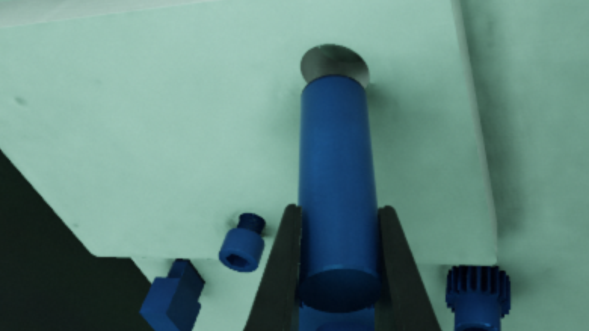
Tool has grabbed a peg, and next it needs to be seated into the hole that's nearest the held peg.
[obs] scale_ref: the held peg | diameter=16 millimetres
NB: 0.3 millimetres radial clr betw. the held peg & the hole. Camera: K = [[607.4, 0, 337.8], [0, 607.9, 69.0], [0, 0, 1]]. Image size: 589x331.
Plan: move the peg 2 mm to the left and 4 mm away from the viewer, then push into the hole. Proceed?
No. That move goes the wrong way. Swing the peg's tail end 12° to the left and 4° away from the viewer, pivoting on its leading end. Move the peg 2 mm to the left and 4 mm toward the viewer. Then push it straight in.

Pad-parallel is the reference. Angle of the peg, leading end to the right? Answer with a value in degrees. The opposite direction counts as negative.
-1

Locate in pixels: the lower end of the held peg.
(333, 98)

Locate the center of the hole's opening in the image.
(334, 72)

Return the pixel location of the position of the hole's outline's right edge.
(368, 82)

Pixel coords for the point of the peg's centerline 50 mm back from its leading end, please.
(340, 291)

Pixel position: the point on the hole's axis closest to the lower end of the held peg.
(330, 84)

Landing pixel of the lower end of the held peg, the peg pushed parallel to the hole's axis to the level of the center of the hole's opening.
(337, 85)

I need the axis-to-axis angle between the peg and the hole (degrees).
13°
